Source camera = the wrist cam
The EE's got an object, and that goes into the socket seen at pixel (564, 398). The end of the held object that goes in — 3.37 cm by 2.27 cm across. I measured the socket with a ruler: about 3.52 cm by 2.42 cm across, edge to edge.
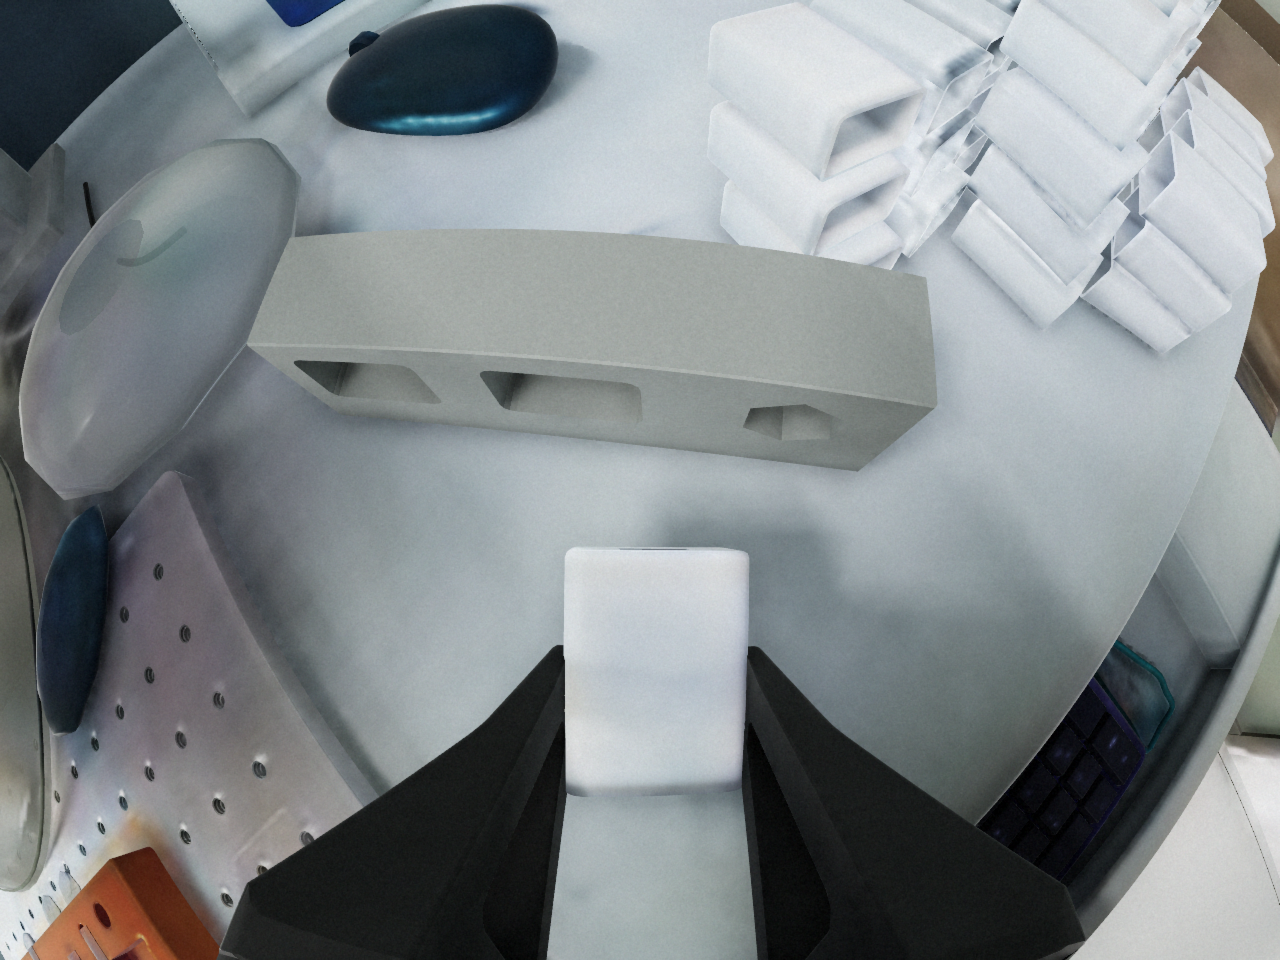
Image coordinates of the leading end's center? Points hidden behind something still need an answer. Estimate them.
(654, 549)

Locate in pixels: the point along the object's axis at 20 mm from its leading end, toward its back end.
(652, 651)

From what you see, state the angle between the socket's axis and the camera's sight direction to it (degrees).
69

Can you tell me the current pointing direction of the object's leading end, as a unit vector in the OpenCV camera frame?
[0.01, -1.00, 0.08]

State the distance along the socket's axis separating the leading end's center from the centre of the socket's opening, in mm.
32.2

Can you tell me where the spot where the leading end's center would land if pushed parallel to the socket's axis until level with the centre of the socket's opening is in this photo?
(673, 393)

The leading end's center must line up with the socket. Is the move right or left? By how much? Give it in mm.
23.0 mm left

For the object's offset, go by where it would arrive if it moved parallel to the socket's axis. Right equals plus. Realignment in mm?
-23.0 mm

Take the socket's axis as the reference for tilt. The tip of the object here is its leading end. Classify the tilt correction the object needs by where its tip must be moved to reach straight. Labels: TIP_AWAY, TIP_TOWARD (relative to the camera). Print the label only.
TIP_AWAY

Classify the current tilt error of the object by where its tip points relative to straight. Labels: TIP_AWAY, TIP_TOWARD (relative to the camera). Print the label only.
TIP_TOWARD

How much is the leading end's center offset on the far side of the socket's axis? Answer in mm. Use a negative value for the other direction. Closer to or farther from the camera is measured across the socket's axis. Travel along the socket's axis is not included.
-12.1

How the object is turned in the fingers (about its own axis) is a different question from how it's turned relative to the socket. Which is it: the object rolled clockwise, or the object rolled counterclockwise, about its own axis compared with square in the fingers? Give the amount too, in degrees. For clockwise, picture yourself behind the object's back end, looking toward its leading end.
6° clockwise

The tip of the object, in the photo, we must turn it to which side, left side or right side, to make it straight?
right

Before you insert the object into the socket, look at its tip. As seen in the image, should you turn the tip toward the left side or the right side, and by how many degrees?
The right side, 7 degrees

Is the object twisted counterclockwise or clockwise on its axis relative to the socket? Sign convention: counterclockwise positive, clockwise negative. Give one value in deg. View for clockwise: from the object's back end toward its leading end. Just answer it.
-7

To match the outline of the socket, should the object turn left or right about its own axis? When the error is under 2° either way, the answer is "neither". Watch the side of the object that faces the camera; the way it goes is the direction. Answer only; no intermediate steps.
Left

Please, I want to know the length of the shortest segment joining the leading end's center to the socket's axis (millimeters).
25.9
